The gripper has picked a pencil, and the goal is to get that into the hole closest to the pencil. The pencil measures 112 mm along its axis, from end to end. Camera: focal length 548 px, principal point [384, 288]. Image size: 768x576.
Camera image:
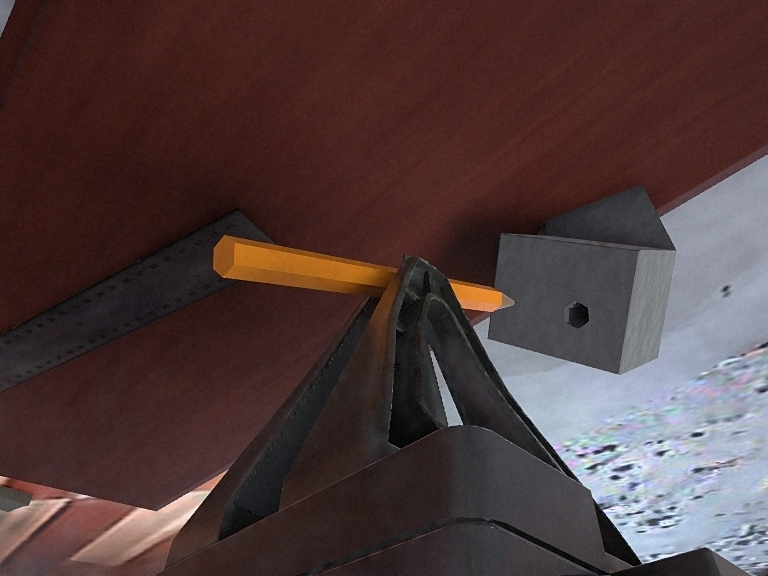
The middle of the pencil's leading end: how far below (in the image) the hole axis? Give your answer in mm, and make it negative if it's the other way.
-7.2

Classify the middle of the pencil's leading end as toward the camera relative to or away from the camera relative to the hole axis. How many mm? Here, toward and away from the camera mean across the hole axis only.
away, 6.3 mm

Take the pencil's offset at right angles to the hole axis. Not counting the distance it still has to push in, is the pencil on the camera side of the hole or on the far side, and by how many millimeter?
On the far side, 6.3 mm.

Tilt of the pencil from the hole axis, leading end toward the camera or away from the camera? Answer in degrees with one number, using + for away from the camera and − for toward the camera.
3

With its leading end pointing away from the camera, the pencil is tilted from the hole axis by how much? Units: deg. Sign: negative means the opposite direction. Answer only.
3

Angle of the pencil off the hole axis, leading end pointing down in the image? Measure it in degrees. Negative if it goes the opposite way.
8

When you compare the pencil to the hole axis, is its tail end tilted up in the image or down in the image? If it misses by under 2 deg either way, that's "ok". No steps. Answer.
up
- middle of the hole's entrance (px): [576, 315]
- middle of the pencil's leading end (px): [518, 303]
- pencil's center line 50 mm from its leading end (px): [428, 289]
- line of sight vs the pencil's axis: 28 deg
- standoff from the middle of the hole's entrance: 28.7 mm
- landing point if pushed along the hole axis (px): [556, 298]
